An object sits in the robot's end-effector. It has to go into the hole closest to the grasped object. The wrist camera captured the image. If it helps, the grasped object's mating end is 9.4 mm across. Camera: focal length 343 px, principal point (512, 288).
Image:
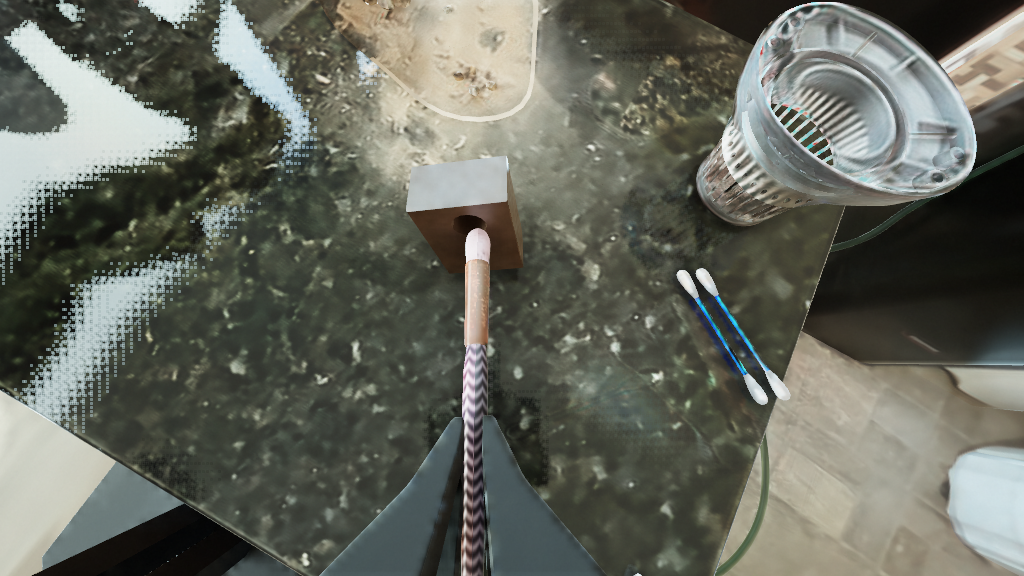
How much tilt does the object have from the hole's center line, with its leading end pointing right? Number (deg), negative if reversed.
0
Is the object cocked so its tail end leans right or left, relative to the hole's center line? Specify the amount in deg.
0°
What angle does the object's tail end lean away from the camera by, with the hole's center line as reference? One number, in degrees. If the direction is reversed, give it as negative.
-1
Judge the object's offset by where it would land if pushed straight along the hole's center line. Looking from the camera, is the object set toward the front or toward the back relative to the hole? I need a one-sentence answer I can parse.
It is set toward the back.
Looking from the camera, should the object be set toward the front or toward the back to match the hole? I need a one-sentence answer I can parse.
It should be set toward the front.
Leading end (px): (478, 229)
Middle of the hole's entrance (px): (469, 225)
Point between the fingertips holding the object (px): (474, 433)
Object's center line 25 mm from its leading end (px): (477, 287)
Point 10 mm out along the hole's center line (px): (468, 247)
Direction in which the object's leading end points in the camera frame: [-0.03, -0.90, 0.43]
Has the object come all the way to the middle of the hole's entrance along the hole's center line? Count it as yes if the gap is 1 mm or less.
Yes
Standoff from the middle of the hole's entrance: 0.5 mm
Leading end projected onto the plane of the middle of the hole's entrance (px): (478, 228)
